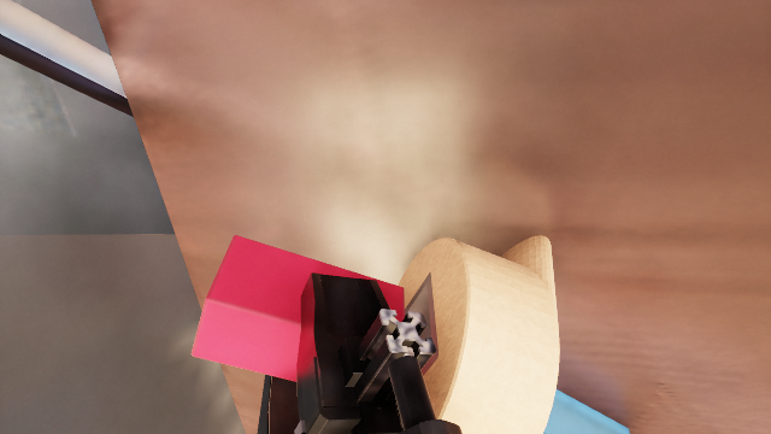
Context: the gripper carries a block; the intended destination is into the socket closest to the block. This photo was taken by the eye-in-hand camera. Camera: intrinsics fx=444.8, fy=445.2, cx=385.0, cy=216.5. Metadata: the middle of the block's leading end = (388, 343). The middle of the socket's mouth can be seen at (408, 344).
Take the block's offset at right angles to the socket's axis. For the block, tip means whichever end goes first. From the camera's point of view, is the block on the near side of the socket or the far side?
The far side.

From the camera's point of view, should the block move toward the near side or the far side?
Toward the near side.

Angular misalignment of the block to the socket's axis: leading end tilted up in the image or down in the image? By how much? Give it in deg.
1° up

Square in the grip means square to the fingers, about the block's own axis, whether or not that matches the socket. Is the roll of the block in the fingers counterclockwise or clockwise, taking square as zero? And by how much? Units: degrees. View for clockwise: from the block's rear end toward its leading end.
2° clockwise

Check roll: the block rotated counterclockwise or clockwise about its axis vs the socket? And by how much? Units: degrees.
2° clockwise
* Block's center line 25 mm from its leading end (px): (319, 323)
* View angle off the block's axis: 72°

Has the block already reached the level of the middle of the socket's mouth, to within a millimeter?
No
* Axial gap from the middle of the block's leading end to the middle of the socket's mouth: 4.2 mm
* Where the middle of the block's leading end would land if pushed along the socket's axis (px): (399, 346)
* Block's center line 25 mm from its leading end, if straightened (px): (320, 322)
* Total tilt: 1°
